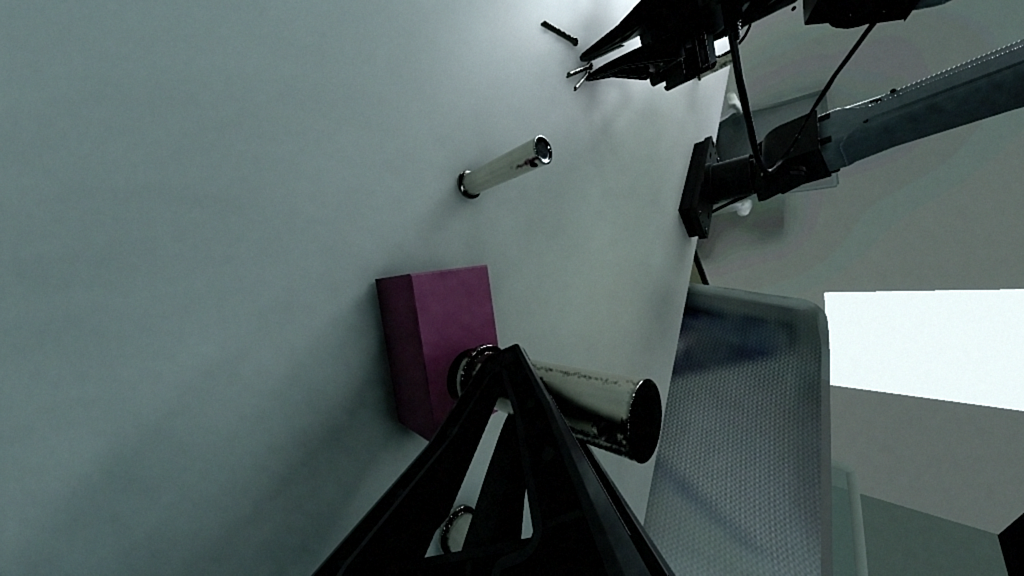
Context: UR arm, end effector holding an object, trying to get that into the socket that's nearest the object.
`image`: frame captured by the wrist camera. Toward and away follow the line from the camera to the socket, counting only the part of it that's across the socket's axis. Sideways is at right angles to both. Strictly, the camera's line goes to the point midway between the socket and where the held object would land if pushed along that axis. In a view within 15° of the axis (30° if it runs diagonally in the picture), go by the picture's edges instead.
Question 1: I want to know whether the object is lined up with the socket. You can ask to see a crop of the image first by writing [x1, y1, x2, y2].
[340, 160, 720, 540]
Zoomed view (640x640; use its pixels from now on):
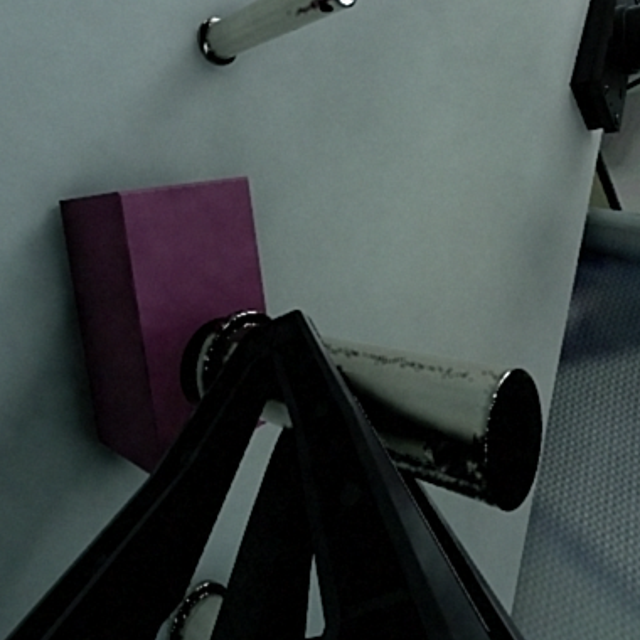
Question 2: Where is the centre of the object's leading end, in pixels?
[240, 364]
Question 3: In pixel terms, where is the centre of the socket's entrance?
[220, 364]
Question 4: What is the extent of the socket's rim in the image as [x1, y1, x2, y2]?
[180, 317, 256, 413]
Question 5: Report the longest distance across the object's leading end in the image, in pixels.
113
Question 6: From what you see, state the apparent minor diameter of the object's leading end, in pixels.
82
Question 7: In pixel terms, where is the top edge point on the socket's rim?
[234, 318]
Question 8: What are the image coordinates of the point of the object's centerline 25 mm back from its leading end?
[318, 385]
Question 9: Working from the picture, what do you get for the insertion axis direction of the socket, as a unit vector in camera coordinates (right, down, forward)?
[-0.70, 0.04, 0.72]
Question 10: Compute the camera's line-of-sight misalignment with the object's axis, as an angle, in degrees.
40
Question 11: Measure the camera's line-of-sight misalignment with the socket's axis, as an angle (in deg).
39
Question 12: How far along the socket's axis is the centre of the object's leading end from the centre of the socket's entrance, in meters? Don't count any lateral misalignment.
0.0233 m
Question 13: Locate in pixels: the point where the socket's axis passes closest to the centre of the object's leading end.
[276, 380]
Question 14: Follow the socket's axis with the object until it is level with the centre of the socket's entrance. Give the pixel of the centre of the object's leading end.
[186, 349]
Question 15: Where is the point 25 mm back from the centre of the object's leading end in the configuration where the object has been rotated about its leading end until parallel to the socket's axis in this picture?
[318, 385]
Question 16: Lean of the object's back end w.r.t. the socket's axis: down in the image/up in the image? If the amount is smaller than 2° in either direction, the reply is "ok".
ok
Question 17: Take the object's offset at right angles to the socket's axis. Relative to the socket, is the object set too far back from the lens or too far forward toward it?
Too far forward toward the lens, 12.7 mm.
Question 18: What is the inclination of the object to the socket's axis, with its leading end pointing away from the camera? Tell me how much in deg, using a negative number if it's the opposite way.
0
